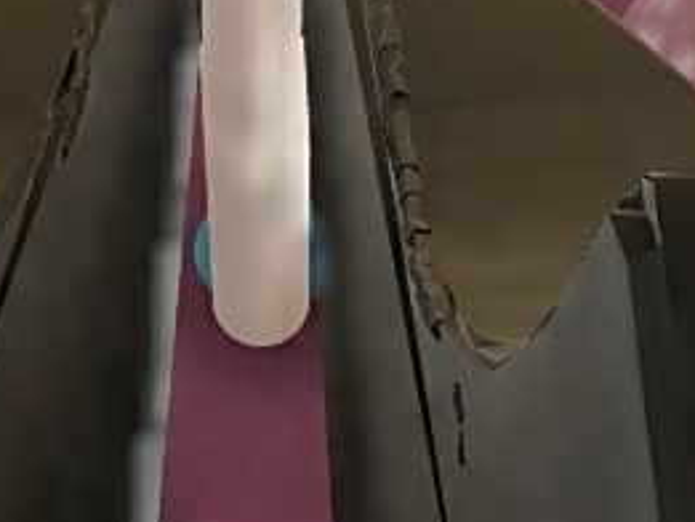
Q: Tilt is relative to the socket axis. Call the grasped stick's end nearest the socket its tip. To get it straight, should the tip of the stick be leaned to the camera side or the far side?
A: Lean it 4.0° to the camera side.
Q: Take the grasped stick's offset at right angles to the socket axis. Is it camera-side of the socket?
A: Yes.
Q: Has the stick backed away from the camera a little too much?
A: No
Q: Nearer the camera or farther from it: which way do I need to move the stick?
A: Farther from it.
